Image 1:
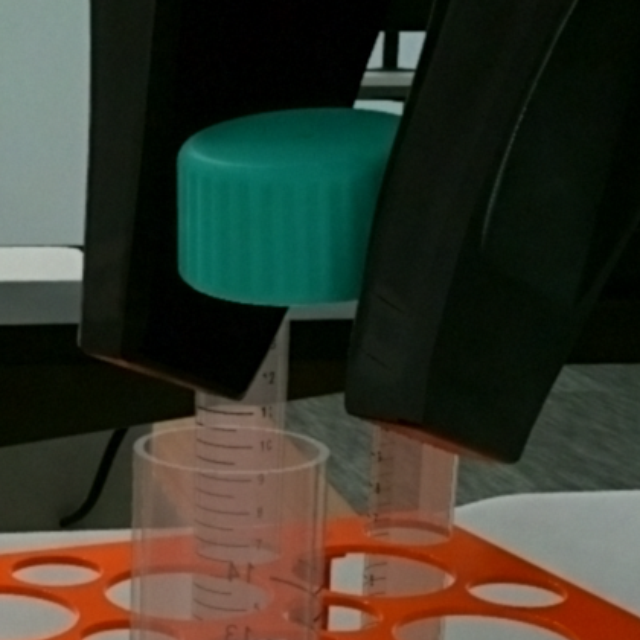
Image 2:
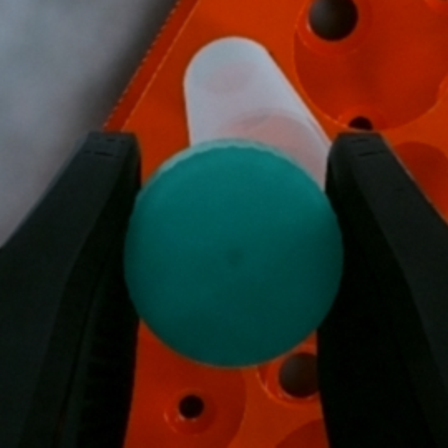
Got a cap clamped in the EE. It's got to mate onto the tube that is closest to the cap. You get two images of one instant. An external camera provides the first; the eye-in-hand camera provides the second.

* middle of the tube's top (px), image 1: [230, 448]
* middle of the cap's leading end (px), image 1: [307, 262]
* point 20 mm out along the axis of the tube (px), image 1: [238, 215]
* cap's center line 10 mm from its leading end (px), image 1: [303, 143]
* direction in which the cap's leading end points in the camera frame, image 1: [0.10, 0.90, 0.42]
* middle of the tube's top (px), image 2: [268, 179]
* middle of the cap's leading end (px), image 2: [231, 244]
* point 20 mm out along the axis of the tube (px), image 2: [288, 231]
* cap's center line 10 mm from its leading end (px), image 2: [234, 257]
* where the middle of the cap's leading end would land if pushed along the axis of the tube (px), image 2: [221, 199]
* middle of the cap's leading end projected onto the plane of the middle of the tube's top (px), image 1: [298, 453]
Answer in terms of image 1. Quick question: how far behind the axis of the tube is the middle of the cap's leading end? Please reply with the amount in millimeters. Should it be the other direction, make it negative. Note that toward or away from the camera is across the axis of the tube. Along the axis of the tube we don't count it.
-0.9
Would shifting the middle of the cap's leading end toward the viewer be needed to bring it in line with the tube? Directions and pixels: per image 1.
no
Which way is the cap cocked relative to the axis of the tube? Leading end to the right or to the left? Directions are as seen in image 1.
right
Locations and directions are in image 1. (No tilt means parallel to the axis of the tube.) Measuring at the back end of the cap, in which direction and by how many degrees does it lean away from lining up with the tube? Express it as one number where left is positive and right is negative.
+4°
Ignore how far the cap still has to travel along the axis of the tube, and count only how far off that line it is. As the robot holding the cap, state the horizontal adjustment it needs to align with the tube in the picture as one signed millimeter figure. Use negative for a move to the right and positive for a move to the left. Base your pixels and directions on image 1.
+5.7 mm
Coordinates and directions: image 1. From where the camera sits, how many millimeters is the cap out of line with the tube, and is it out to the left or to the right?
5.7 mm, to the right
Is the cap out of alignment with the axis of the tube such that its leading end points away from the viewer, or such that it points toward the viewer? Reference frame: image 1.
away
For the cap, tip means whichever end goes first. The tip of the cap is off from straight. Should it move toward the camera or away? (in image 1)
toward
